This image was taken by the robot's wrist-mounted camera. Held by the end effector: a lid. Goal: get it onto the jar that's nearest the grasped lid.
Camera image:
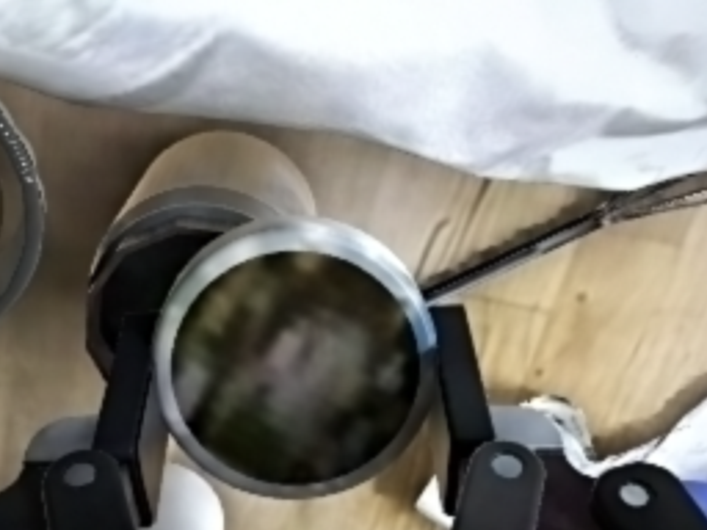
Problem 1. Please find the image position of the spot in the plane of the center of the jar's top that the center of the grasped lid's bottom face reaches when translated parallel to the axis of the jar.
(295, 317)
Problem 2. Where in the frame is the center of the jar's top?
(198, 333)
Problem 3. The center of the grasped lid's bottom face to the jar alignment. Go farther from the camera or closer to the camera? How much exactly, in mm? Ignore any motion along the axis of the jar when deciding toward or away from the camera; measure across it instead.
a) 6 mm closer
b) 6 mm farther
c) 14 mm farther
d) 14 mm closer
b
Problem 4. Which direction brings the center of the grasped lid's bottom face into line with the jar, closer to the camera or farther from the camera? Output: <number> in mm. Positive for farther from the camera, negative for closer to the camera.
6
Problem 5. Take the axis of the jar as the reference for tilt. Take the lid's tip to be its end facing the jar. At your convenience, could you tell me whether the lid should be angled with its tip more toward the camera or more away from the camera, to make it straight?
Toward
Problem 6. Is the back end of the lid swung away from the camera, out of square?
No
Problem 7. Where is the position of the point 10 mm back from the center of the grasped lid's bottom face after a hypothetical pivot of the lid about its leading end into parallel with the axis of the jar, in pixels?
(296, 374)
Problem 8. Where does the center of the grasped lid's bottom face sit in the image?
(296, 349)
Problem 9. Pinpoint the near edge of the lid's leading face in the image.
(313, 214)
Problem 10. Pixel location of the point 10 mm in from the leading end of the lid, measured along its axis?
(297, 369)
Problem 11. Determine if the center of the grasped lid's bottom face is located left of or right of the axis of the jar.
right
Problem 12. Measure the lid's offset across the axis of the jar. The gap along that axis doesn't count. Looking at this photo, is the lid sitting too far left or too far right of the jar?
It's sitting too far right.
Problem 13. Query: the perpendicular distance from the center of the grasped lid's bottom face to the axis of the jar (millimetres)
21
